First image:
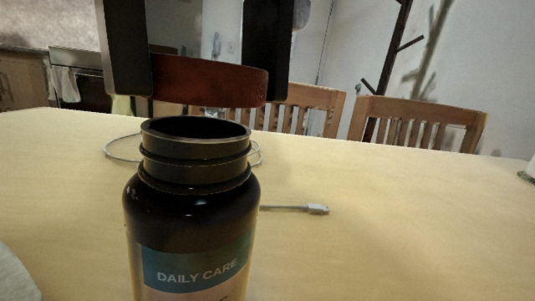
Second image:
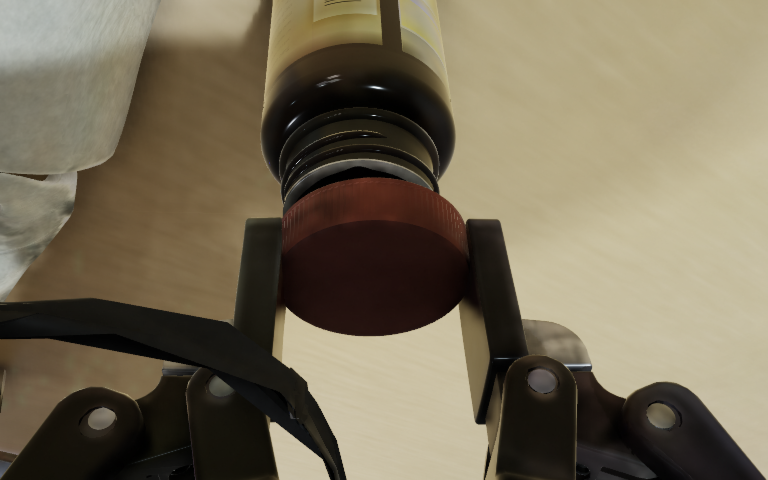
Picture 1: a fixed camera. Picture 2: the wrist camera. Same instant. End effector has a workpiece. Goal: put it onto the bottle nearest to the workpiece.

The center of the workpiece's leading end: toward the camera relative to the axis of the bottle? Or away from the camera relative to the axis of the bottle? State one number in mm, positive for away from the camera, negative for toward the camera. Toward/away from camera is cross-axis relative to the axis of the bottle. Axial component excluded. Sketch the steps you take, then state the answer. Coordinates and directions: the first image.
The first image: leading end at (205, 97), bottle at (200, 125)
The second image: leading end at (371, 243), bottle at (360, 216)
Let g be the gap along the axis, d the offset away from the first image's camera, and s the offset to the right in the first image
s ≈ 1.2 mm
In the first image it looks 9.5 mm out along the axis: 0.97 g + 0.23 d = 9.5
In the second image it looks 5.9 mm out along the axis: 0.75 g - 0.59 d + 0.29 s = 5.9
Solving: g = 9.2 mm, d = 2.3 mm
=> 2.3
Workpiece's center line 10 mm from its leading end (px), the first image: (205, 65)
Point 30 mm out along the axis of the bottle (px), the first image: (203, 25)
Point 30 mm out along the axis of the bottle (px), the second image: (364, 330)
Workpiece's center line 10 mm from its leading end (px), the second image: (372, 281)
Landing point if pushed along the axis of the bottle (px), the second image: (370, 212)
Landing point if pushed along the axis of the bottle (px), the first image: (204, 124)
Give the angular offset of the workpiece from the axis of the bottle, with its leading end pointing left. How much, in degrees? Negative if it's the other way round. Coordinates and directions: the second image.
0
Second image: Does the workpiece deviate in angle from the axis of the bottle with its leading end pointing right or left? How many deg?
0°
